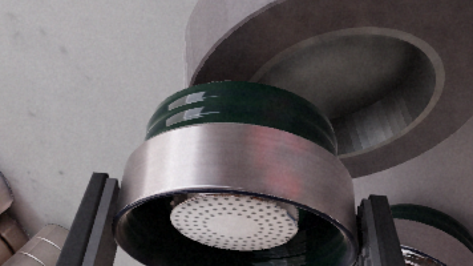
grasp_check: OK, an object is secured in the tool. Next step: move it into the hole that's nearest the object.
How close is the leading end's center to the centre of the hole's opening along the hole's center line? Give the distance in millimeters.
10 mm
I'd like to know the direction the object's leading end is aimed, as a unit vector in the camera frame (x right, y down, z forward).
[0.12, -0.79, 0.61]
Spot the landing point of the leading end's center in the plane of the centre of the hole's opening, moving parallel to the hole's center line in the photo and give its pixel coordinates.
[236, 115]
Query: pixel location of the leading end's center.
[239, 139]
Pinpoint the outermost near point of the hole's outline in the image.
[332, 38]
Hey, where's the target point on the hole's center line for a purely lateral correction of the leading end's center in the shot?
[345, 126]
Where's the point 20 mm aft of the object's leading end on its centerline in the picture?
[235, 194]
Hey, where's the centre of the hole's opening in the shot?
[338, 103]
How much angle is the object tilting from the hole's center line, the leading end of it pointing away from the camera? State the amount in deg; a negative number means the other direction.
-1
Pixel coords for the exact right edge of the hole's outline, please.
[435, 83]
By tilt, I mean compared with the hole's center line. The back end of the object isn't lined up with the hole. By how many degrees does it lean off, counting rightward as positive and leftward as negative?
-10°
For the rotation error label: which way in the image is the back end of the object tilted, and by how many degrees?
Left, 10°
